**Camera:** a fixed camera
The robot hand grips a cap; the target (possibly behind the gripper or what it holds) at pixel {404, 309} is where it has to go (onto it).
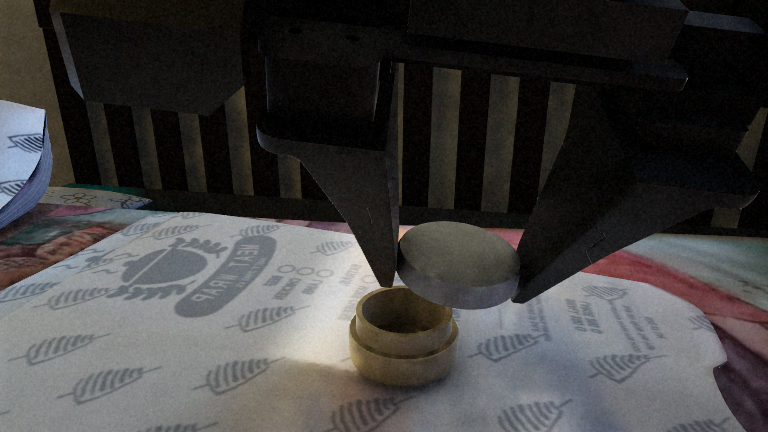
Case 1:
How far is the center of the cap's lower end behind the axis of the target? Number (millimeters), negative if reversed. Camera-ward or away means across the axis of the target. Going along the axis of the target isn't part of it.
-6.6
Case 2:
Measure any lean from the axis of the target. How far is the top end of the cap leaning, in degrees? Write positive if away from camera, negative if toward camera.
-6°
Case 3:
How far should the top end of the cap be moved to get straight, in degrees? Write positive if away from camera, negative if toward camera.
+6°
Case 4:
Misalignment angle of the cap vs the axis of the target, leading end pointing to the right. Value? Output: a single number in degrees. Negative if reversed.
-6
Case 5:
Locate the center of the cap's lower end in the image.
[455, 272]
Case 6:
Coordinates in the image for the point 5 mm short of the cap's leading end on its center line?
[458, 259]
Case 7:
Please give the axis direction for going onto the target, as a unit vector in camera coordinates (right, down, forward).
[0.00, 0.93, 0.38]
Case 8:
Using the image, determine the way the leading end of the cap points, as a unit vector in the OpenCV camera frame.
[-0.11, 0.87, 0.47]
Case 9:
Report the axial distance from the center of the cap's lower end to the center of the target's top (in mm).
18.9 mm
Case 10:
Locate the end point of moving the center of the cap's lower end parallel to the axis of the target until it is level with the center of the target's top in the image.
[452, 322]
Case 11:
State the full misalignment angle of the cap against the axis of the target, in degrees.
9°
